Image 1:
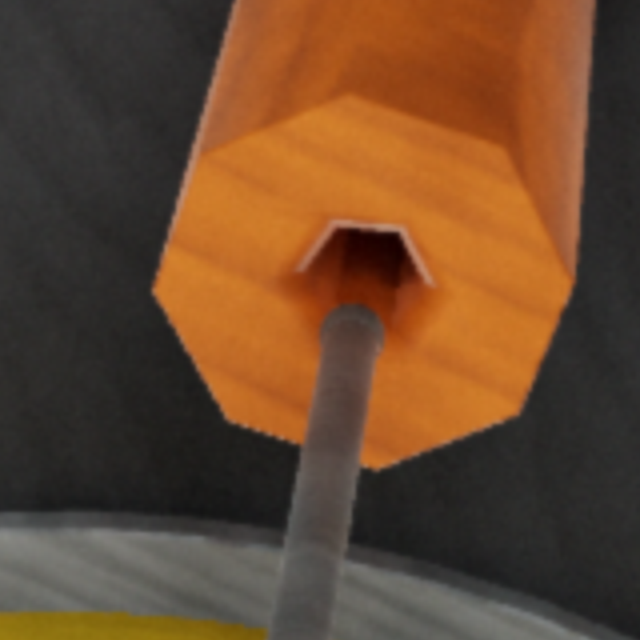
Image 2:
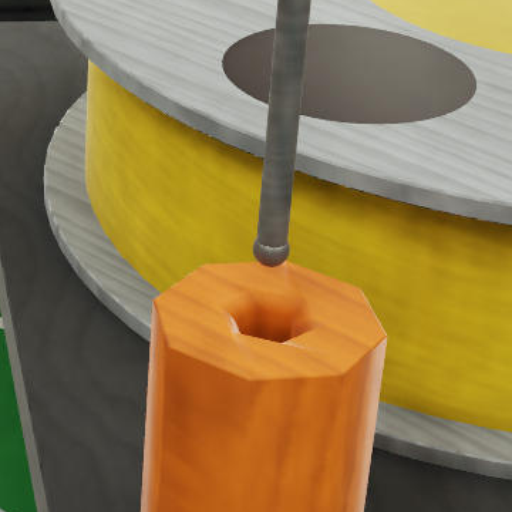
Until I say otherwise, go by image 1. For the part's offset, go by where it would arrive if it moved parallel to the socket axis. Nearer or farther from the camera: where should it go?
farther
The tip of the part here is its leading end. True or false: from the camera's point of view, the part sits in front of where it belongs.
True
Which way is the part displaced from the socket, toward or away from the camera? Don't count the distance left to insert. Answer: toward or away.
toward
